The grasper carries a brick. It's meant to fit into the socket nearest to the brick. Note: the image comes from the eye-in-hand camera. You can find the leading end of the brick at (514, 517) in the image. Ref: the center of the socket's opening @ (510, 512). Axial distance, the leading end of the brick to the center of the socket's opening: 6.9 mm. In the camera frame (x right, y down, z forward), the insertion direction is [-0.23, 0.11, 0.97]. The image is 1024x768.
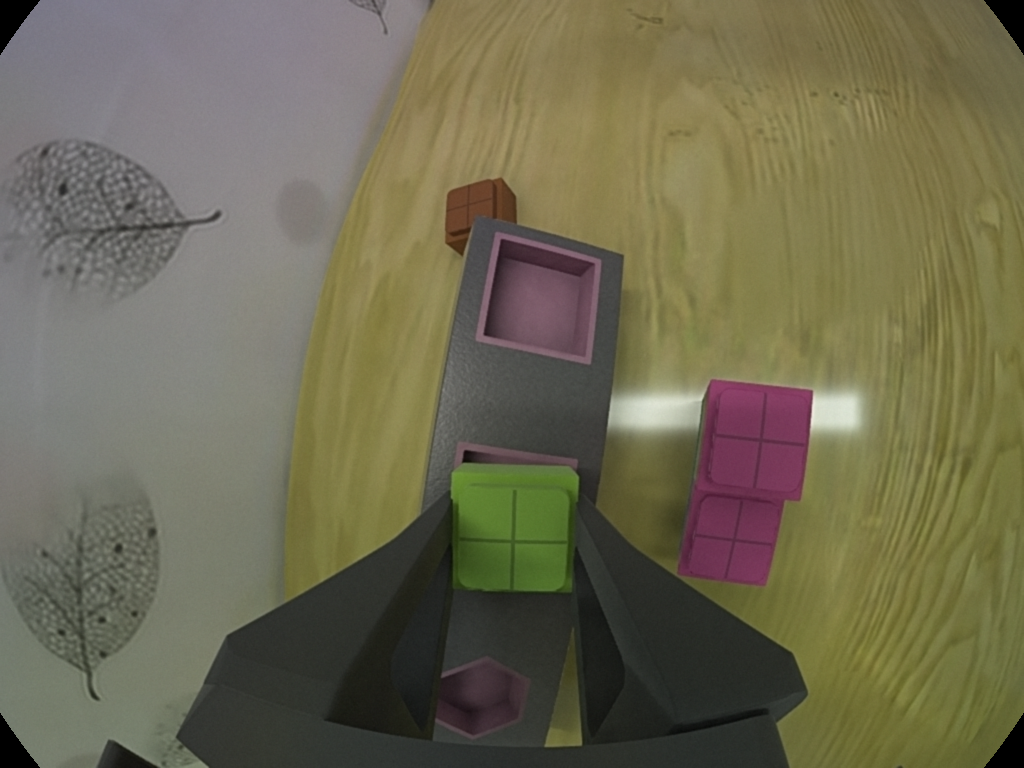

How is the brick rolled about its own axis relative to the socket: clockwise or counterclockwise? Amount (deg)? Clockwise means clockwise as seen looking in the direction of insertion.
8 degrees counterclockwise

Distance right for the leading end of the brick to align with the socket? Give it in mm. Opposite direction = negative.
0

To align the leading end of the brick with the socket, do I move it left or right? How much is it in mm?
0 mm

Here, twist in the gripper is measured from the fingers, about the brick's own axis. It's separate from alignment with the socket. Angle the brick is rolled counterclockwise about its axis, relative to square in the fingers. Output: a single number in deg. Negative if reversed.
0

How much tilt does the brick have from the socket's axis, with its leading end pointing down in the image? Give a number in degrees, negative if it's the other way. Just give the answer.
-3

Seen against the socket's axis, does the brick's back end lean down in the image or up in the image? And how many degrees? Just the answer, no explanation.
3 degrees down

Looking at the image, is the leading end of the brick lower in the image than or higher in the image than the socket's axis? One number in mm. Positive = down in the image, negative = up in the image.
0

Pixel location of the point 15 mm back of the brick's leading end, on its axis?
(513, 531)

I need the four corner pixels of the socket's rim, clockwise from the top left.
(463, 449), (571, 465), (554, 568), (447, 559)

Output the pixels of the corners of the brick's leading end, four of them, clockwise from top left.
(462, 462), (570, 466), (565, 567), (460, 564)

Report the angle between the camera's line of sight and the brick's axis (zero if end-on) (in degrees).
14

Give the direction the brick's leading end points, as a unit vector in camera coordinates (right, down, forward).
[0.02, 0.07, 1.00]

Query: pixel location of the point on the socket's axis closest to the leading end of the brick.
(515, 516)

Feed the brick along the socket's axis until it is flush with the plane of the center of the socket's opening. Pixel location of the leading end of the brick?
(509, 513)
